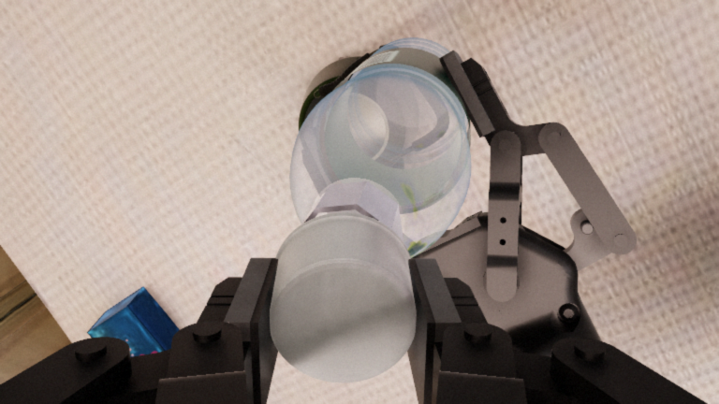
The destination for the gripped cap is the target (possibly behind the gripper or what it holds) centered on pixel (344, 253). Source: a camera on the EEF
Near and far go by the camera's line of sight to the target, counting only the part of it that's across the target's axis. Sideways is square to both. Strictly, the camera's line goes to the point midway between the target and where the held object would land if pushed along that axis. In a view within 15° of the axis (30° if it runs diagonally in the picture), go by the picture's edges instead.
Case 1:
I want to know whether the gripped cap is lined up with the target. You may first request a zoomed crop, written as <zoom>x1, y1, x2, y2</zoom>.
<zoom>200, 160, 440, 400</zoom>
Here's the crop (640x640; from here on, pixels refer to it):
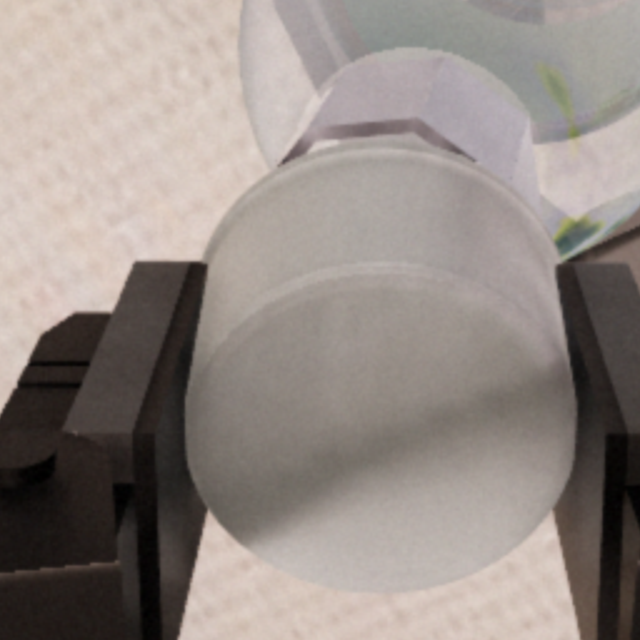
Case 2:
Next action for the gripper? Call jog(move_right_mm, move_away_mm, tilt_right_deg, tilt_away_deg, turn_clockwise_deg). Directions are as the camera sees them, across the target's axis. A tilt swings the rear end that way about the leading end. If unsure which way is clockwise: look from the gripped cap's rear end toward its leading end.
jog(-1.8, -3.1, -11, 0, 0)
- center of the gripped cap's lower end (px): (381, 305)
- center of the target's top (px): (384, 248)
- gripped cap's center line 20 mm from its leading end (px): (381, 432)
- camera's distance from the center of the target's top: 16.0 cm
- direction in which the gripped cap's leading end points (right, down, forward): [-0.02, -0.41, 0.91]
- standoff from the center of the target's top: 4.8 mm
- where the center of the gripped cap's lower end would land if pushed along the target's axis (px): (391, 282)
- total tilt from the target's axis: 11 degrees
